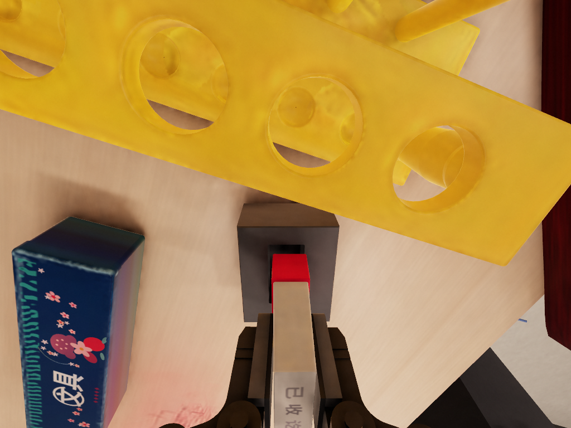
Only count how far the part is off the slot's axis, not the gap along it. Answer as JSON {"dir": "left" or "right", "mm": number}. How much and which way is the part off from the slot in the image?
{"dir": "right", "mm": 1.5}
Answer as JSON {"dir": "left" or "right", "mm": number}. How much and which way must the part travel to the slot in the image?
{"dir": "left", "mm": 1.5}
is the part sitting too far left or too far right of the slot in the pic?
too far right
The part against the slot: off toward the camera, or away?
away
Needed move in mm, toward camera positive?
2.3 mm
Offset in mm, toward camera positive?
-2.3 mm
